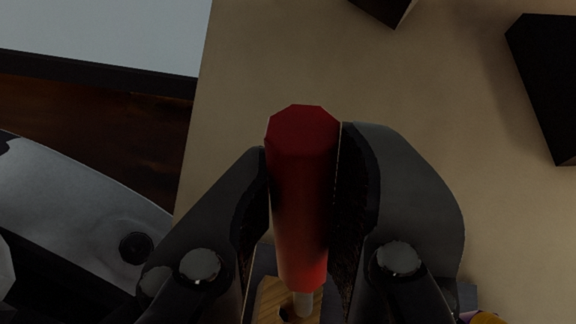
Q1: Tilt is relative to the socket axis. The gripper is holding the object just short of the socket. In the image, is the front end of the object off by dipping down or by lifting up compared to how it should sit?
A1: down
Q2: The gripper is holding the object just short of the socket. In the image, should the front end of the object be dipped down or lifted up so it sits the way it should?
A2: up
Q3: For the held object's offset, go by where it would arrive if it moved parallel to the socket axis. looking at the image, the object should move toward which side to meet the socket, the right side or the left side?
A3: the left side
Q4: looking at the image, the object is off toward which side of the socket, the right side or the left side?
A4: the right side
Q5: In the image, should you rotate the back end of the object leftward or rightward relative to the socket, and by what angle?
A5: Rightward, 11°
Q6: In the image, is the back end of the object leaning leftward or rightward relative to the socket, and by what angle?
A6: Leftward, 11°
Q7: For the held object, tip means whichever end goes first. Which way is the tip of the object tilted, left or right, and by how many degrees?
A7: Right, 11 degrees
